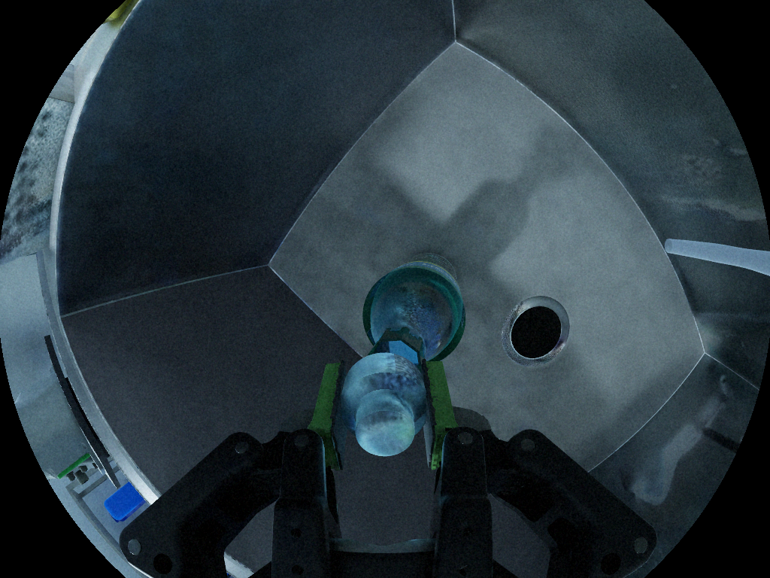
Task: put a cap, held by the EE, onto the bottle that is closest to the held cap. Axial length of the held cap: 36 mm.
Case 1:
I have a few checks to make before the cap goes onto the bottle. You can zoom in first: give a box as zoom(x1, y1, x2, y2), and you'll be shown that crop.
zoom(330, 300, 490, 460)
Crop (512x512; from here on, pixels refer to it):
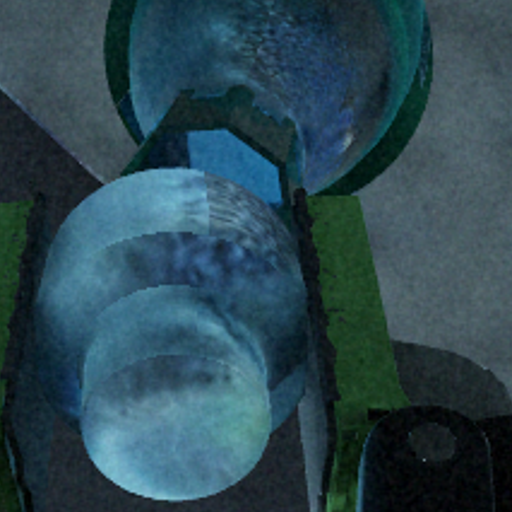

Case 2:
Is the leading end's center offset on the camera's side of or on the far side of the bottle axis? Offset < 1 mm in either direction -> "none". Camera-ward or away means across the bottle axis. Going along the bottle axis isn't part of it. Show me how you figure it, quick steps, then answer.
Leading end at (172, 284), bottle at (206, 201)
Gap along the axis ≈ 24.5 mm
Pushed straight on, it lands at (207, 203)
Its miss has a component of 2.1 px away from the camera
Scale that way ≈ 5.38 px/mm
Offset = 2.1 / 5.38 = 0.4 mm
Final answer: none

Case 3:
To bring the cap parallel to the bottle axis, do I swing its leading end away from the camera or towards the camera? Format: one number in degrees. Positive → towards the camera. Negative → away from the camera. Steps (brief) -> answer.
Leading end at (172, 284)
30 mm back along its center line: (175, 405)
If it were straight, that would be at (108, 426)
The difference has a component of 38.9 px towards the camera
At about 6.57 px/mm, that's 38.9 / 6.57 = 5.9 mm
Its rear end leans asin(5.9 / 30) = 11° that way, so its leading end points away from the camera
Final answer: 11

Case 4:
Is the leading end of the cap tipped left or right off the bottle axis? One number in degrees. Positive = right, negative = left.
-10
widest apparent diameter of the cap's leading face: 253 px
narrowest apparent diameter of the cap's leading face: 223 px
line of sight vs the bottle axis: 29 degrees
